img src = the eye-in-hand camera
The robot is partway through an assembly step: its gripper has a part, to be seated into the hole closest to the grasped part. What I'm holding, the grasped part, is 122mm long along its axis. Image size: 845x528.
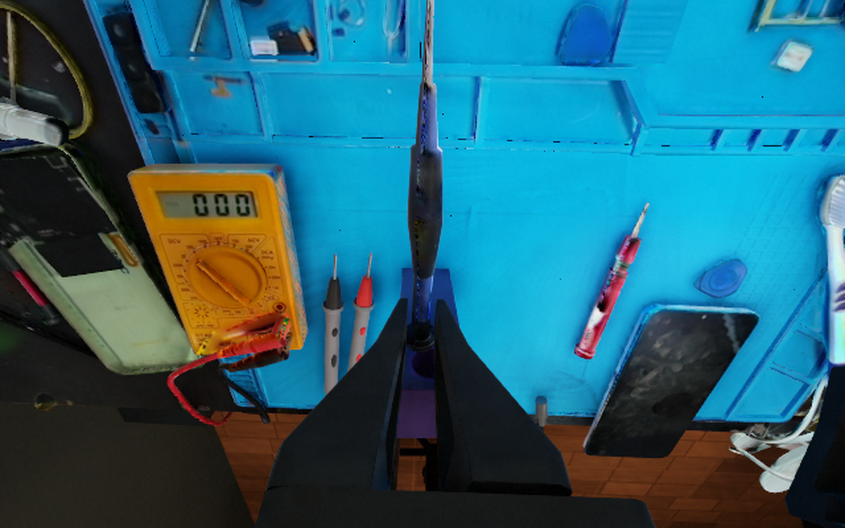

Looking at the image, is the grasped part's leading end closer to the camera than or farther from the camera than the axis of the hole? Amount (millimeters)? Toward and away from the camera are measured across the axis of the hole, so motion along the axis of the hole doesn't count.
1.6 mm farther
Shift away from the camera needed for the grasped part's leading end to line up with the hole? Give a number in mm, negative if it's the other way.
-1.6
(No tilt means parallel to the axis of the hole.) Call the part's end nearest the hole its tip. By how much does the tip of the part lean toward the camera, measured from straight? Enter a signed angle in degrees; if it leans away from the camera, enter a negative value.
-11°
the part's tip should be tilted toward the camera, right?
yes
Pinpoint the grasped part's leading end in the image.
(420, 339)
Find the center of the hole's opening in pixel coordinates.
(430, 362)
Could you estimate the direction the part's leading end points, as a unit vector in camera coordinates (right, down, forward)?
[-0.03, 0.76, 0.65]
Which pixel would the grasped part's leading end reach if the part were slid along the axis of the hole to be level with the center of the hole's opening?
(419, 359)
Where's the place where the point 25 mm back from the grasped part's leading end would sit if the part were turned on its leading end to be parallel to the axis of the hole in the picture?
(421, 290)
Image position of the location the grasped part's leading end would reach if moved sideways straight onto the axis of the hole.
(431, 342)
